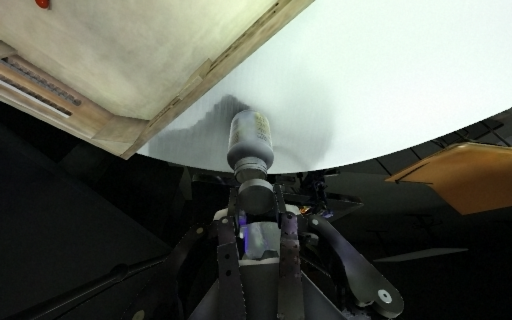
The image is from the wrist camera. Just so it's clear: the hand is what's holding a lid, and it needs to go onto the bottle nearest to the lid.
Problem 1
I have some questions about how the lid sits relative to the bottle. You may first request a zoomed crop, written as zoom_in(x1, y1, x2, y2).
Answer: zoom_in(190, 110, 290, 210)
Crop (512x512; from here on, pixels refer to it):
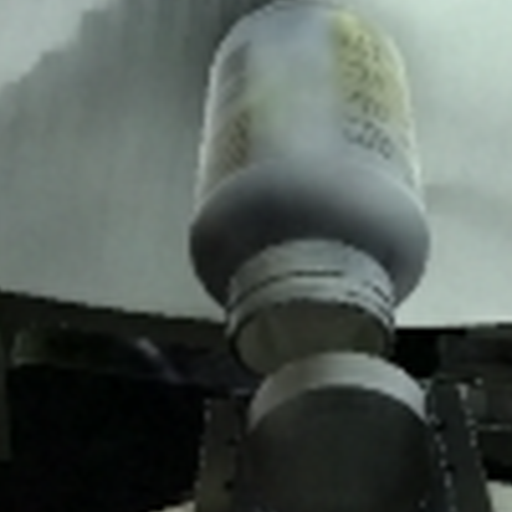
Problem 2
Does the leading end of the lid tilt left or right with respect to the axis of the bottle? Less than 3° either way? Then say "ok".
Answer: ok
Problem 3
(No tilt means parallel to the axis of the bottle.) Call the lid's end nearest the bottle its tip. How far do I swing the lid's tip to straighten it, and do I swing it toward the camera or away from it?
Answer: 22°, toward the camera
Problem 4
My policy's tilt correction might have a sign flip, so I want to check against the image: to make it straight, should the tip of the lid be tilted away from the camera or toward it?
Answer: The tip should be tilted toward the camera.
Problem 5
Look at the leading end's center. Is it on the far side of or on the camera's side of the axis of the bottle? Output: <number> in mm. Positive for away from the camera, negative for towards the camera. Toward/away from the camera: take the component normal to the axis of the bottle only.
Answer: 12.5
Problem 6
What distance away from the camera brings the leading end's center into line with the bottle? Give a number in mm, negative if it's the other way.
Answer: -12.5
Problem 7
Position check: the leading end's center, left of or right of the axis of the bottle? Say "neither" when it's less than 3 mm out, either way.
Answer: right
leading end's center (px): (339,429)
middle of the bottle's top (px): (311,347)
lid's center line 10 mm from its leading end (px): (340,461)
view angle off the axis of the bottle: 55°
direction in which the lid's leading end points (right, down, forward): [-0.03, -0.45, 0.89]
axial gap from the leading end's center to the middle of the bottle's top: 12.8 mm
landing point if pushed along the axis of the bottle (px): (337,378)
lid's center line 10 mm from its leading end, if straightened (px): (340,473)
